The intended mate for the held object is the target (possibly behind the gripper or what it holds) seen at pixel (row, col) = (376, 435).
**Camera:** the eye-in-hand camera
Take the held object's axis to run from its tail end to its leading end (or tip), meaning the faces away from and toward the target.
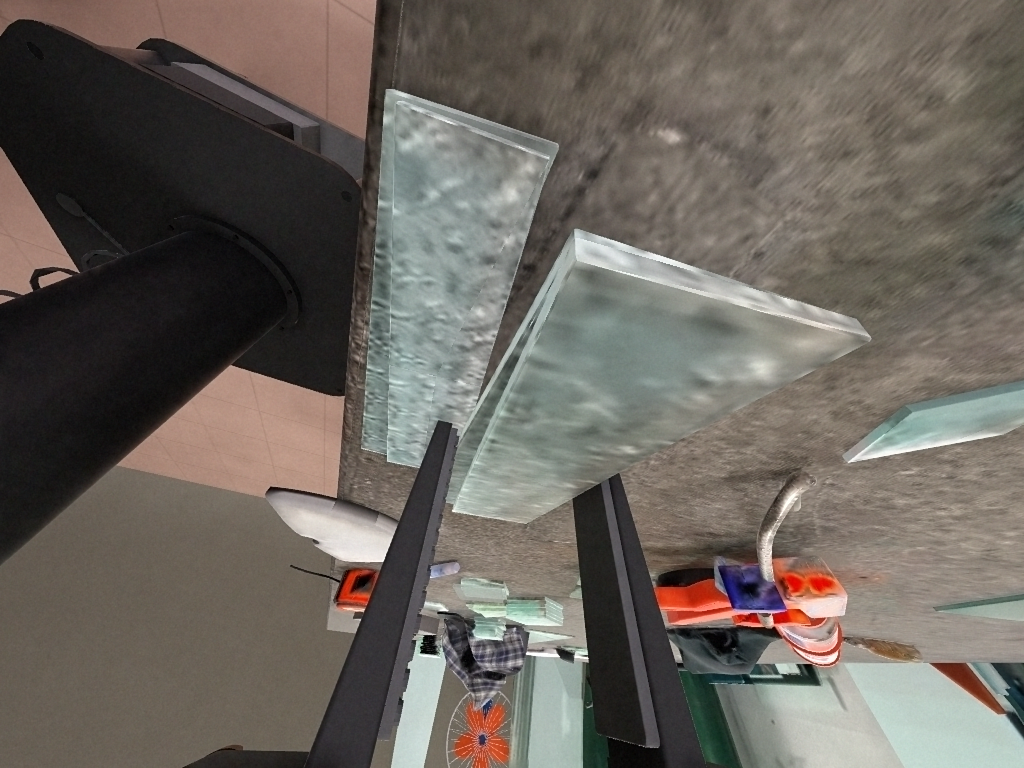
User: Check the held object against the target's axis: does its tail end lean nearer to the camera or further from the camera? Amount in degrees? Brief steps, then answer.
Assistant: If it were straight, the held object would be seen about 58° from end-on
It's seen about 69° from end-on
Its tail end leans 69 - 58 = 11° further from the camera, so its leading end points nearer to the camera
Answer: Further, 11°
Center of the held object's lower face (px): (513, 454)
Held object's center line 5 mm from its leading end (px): (511, 468)
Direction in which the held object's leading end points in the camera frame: [0.10, -0.82, 0.56]
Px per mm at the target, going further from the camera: 1.8
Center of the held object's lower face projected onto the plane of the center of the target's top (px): (517, 393)
